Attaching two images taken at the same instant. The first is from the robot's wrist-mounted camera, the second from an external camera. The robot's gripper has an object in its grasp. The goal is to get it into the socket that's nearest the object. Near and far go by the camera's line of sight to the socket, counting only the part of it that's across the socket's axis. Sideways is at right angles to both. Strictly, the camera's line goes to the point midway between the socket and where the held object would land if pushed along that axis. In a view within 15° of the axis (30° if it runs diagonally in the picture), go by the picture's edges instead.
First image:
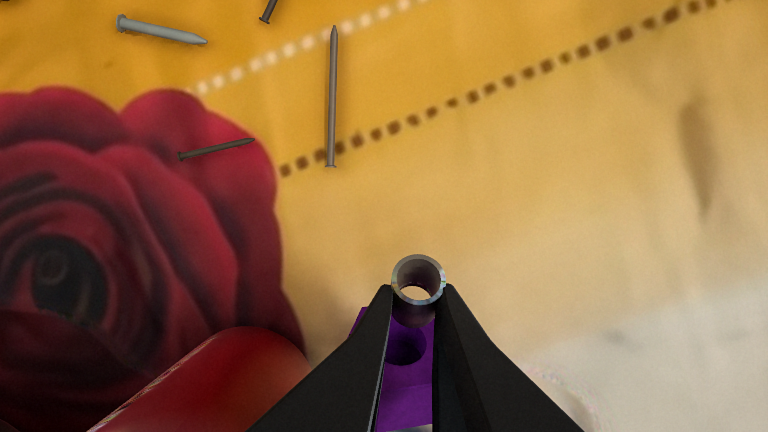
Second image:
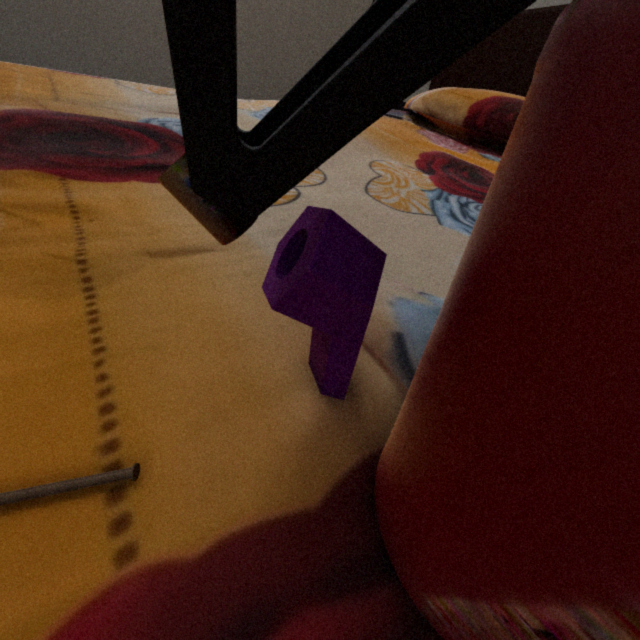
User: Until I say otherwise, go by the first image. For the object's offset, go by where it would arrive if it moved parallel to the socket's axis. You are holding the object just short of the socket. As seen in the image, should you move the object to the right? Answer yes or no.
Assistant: No
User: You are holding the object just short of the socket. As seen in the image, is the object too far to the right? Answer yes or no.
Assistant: Yes
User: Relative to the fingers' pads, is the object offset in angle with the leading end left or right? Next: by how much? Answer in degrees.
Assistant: 1 degree right
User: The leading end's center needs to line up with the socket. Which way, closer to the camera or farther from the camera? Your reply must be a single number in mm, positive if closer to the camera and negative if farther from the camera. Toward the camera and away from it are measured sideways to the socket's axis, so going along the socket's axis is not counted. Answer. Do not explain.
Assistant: +2.4
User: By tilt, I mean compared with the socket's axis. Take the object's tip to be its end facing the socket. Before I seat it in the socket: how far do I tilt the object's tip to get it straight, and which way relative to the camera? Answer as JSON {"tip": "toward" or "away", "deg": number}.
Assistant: {"tip": "toward", "deg": 21}
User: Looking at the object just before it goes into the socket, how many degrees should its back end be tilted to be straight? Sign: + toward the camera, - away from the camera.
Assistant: -21°
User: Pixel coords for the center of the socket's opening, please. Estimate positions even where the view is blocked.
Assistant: x=399, y=341
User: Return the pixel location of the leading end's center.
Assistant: x=413, y=304
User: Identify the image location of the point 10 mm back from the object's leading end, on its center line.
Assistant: x=415, y=292
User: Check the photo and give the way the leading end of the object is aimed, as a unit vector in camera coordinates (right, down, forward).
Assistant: [-0.02, 0.50, 0.87]
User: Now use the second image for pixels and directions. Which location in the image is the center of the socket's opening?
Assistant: x=290, y=253
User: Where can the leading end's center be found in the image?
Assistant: x=239, y=227
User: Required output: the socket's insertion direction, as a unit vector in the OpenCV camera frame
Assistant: [0.77, 0.36, 0.52]
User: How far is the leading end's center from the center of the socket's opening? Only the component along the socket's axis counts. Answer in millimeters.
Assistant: 16.0 mm
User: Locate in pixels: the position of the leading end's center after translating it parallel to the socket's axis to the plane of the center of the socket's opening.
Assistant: x=285, y=255
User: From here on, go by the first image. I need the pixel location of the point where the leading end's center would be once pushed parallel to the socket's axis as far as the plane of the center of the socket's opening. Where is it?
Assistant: x=408, y=337
